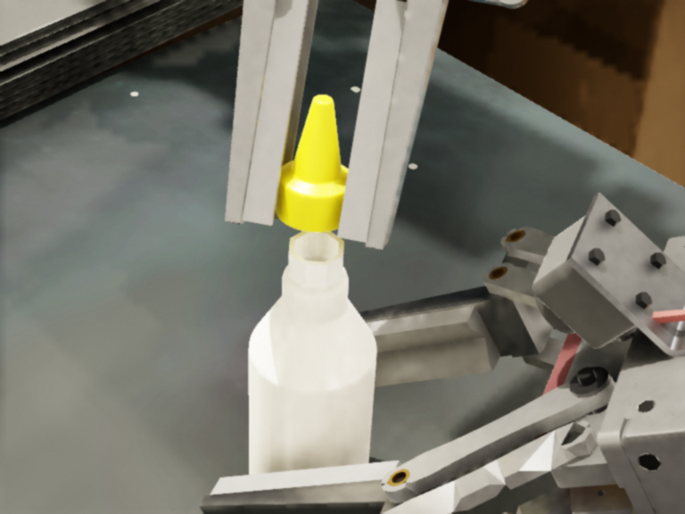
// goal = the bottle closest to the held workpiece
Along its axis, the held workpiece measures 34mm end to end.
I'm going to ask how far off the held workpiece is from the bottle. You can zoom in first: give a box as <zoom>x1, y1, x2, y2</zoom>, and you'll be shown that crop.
<zoom>190, 60, 420, 290</zoom>
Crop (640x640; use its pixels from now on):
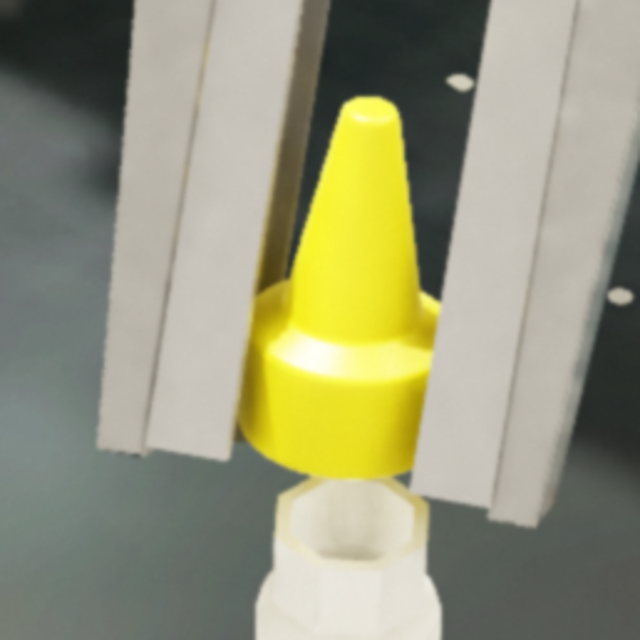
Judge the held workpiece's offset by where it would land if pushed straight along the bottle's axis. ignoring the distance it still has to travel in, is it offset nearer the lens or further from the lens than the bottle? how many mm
further from the lens, 2.8 mm
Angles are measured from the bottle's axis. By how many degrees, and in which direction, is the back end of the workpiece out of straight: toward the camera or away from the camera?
7°, away from the camera
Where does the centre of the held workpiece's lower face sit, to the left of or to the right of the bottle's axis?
left
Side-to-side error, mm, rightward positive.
-1.3 mm
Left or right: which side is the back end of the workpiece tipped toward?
Right
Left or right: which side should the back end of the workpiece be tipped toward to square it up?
Left
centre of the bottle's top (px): [352, 520]
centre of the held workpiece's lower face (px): [342, 426]
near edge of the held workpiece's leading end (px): [340, 483]
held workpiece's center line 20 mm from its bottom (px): [358, 242]
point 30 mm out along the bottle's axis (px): [361, 266]
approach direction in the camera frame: [-0.04, 0.76, 0.65]
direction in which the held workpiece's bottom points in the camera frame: [-0.09, 0.83, 0.55]
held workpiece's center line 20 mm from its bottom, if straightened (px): [347, 255]
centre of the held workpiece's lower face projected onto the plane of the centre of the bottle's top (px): [339, 500]
